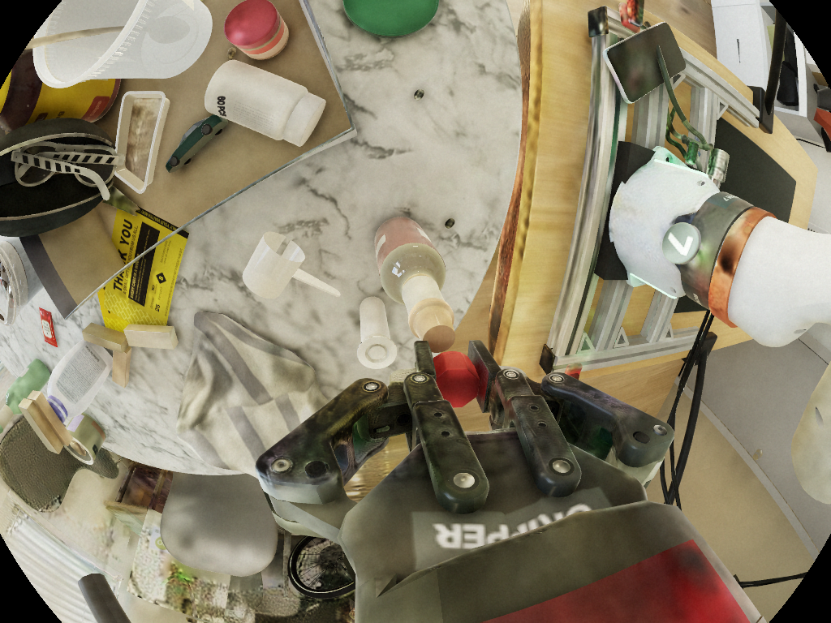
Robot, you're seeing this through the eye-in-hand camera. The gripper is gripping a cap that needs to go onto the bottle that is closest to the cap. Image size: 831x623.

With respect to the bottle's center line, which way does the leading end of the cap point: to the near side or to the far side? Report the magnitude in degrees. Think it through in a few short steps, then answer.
If it were straight, the cap would be seen about 43° from end-on
It's seen about 37° from end-on
Its rear end leans 43 - 37 = 6° to the near side, so its leading end points to the far side
=> 6° to the far side

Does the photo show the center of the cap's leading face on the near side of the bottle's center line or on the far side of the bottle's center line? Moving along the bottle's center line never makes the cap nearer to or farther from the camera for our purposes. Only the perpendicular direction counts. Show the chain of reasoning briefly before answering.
Leading end at (449, 371), bottle at (439, 339)
Gap along the axis ≈ 16.5 mm
Pushed straight on, it lands at (442, 351)
Its miss has a component of 12.3 px to the far side
Scale that way ≈ 1.48 px/mm
Offset = 12.3 / 1.48 = 8.3 mm
=> Far side

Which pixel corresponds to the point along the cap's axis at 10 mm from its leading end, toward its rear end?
(453, 383)

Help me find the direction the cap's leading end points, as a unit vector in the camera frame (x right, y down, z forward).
[-0.08, -0.43, 0.90]

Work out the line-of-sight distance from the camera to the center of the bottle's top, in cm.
17.0 cm

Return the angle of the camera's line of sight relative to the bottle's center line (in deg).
37

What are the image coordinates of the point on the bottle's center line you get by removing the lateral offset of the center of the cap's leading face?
(446, 358)
